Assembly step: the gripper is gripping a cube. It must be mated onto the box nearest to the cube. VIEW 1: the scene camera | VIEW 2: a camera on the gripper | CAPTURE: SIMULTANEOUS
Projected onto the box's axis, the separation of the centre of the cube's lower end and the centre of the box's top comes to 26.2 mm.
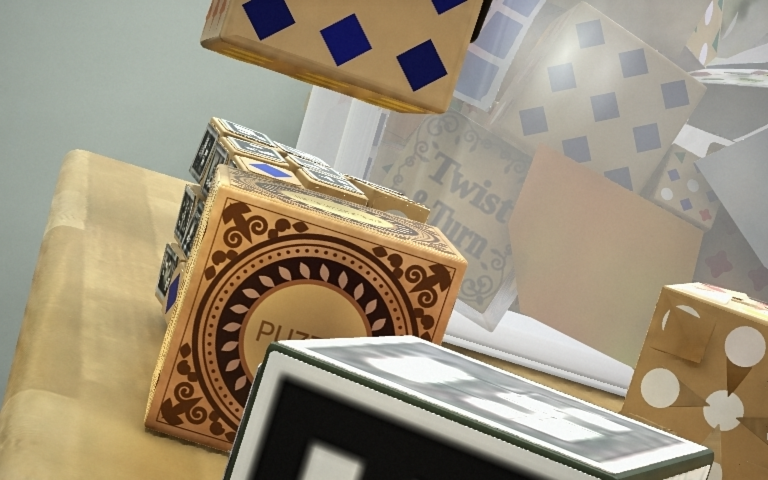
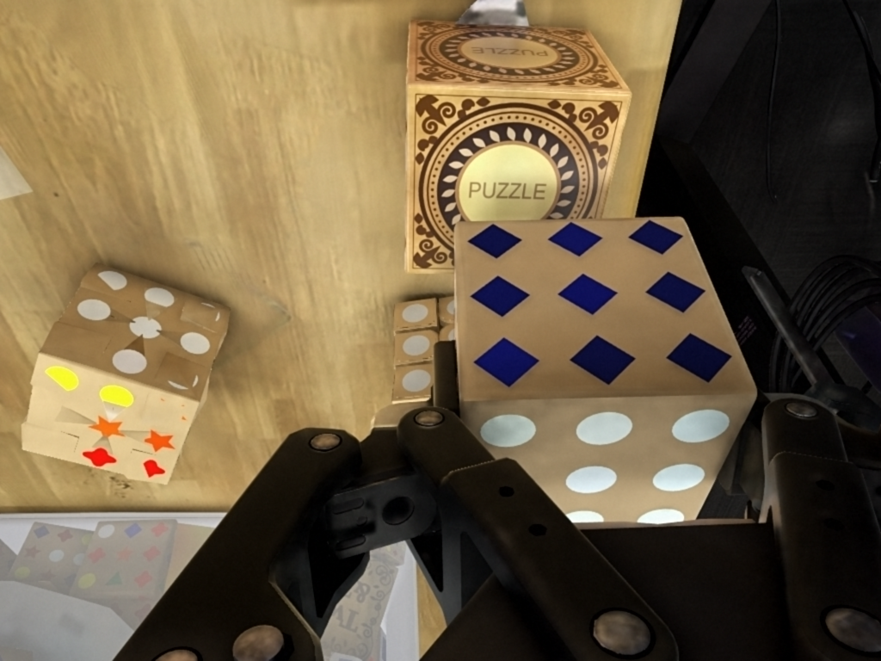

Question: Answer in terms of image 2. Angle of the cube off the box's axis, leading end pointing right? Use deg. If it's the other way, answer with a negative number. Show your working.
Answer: Leading end at (556, 298)
50 mm back along its center line: (586, 455)
If it were straight, that would be at (593, 443)
The difference has a component of 9.0 px left
At about 4.68 px/mm, that's 9.0 / 4.68 = 1.9 mm
Its rear end leans asin(1.9 / 50) = 2° that way, so its leading end points right
Answer: 2
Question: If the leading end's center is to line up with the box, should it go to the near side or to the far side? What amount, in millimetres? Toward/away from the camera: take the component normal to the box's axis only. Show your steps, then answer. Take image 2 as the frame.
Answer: Image 2: leading end at (556, 298), box at (508, 191)
Image 1: leading end at (316, 80), box at (337, 207)
Let g be the gap along the axis, d the offset away from image 2's camera, and s the offset to the right in image 2
s ≈ 6.4 mm
In image 2 it looks 30.6 mm out along the axis: 0.51 g + 0.86 d - 0.03 s = 30.6
In image 1 it looks 27.5 mm out along the axis: 1.0 g + 0.08 d - 0.04 s = 27.5
Solving: g = 26.1 mm, d = 20.3 mm
Answer: Near side, 20.3 mm
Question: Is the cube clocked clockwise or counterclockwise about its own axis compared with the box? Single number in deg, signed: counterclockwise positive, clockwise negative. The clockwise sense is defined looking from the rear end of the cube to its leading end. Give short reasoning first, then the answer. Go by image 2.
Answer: Across its leading end, its midline runs from (454, 301) to (659, 296)
Matched to the box, that would run from (454, 296) to (658, 300)
So it's rolled about 4° counterclockwise
Answer: 4
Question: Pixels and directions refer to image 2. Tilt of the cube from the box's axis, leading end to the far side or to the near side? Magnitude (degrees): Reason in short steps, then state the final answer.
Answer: Leading end at (556, 298)
50 mm back along its center line: (586, 455)
If it were straight, that would be at (593, 443)
The difference has a component of 11.4 px to the far side
At about 2.86 px/mm, that's 11.4 / 2.86 = 4.0 mm
Its rear end leans asin(4.0 / 50) = 5° that way, so its leading end points to the near side
Answer: Near side, 5 degrees
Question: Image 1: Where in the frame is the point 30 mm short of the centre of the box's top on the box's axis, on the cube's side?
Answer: (375, 85)
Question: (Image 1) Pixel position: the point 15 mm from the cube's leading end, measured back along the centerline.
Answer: (335, 21)
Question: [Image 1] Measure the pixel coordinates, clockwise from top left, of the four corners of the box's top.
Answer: (216, 158), (440, 227), (471, 261), (218, 183)
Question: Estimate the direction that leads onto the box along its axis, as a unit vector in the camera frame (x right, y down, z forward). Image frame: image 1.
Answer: [-0.30, 0.95, 0.10]
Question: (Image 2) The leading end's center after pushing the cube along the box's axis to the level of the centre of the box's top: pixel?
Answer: (543, 244)
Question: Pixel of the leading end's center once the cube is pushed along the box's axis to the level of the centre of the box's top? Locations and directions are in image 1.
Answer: (283, 184)
